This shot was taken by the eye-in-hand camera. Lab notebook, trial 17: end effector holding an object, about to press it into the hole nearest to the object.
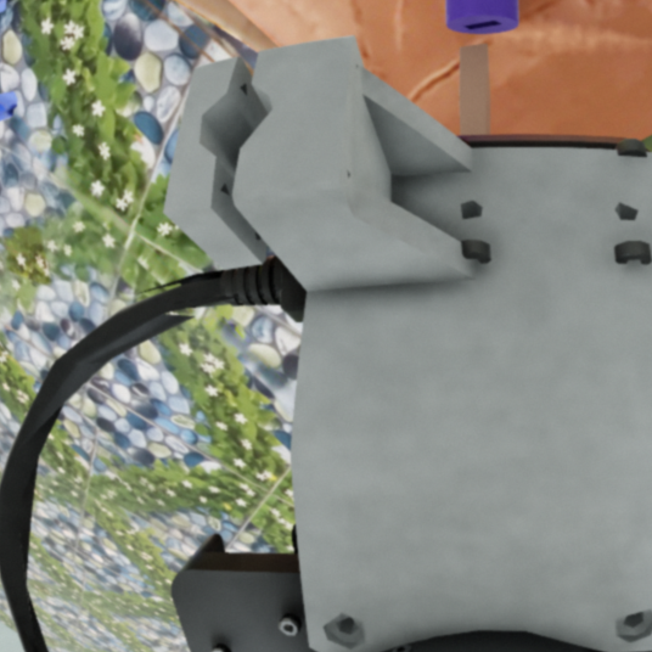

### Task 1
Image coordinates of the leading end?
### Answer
(473, 45)
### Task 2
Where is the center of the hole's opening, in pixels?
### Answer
(482, 25)
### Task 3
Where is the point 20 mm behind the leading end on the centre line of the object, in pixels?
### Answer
(475, 116)
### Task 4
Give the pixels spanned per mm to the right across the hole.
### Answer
4.0
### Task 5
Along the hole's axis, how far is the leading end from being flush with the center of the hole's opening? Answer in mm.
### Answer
5 mm
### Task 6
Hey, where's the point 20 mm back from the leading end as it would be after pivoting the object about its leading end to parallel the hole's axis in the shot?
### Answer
(475, 116)
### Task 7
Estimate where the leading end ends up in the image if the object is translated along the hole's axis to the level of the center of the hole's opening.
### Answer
(473, 29)
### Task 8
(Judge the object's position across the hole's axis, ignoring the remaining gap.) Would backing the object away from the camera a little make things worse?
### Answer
Yes
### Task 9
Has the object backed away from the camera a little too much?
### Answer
Yes
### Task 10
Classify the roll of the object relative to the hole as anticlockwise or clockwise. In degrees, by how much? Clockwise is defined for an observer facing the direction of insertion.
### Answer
Clockwise, 4°
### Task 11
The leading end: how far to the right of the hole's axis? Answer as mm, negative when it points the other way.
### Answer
-2
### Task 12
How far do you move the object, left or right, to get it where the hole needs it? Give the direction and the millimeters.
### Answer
2 mm right
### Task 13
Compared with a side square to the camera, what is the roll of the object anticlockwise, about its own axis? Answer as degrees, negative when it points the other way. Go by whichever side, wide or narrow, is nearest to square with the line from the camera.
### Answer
29
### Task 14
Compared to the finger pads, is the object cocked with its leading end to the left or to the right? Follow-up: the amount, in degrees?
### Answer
0°
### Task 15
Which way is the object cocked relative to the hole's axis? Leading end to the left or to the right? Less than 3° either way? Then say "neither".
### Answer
neither
